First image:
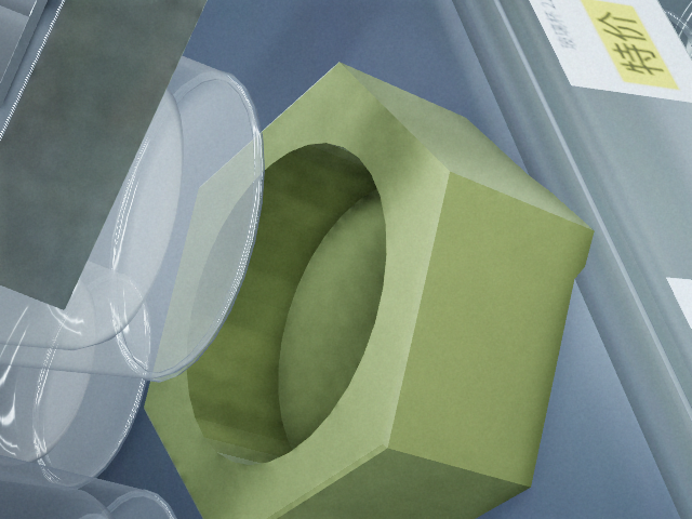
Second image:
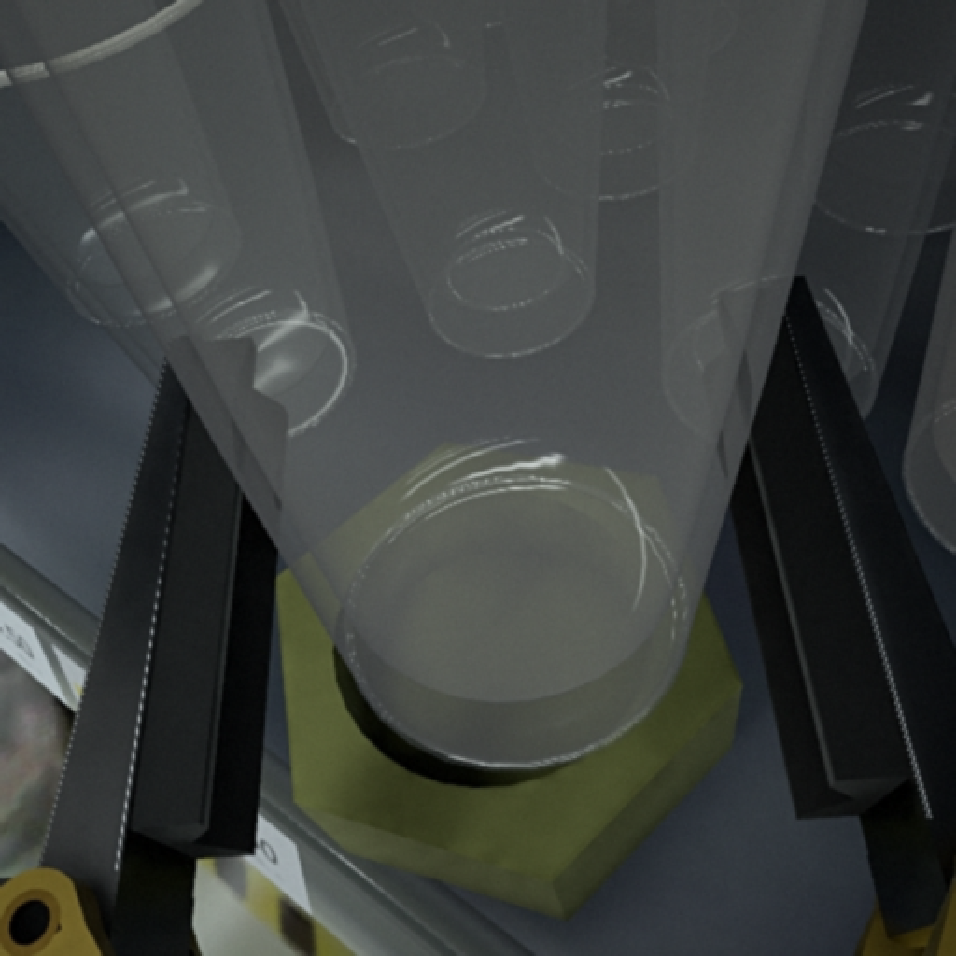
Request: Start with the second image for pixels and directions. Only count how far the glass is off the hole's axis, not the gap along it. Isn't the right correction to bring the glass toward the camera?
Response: No
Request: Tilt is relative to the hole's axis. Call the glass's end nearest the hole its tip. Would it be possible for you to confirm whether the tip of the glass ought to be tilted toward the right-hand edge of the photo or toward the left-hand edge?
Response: It ought to be tilted toward the right-hand edge.
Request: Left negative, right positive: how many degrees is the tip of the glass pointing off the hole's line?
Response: -5°
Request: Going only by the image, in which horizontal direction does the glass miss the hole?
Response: Rightward
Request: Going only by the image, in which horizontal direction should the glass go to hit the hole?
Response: Leftward
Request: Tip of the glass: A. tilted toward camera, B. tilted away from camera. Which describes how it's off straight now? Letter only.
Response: A
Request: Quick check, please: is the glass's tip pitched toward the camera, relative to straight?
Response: Yes
